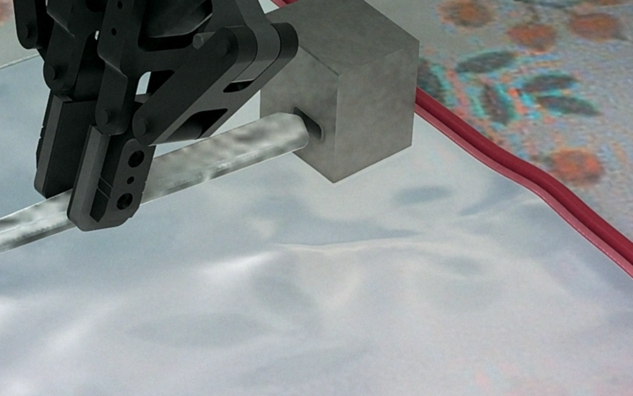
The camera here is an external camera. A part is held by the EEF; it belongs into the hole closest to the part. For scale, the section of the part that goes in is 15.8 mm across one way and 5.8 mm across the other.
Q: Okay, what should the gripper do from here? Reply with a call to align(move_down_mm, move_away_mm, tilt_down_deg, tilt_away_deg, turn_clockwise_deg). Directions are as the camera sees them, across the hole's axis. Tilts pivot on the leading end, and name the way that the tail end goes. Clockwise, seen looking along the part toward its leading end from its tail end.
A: align(0.2, -0.3, 3, 3, -15)
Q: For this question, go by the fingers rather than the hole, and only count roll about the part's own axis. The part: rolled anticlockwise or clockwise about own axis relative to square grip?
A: Clockwise
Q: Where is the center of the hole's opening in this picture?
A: [307, 123]
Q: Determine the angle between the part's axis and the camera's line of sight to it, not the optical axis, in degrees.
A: 57°
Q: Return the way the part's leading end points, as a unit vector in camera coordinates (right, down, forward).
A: [0.78, -0.31, 0.54]
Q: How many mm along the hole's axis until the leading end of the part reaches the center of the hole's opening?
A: 2 mm
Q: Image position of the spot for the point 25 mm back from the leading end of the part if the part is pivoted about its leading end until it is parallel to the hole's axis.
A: [246, 148]
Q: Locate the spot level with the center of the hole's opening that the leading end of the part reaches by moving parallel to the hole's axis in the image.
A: [306, 122]
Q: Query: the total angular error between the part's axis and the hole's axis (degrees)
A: 4°
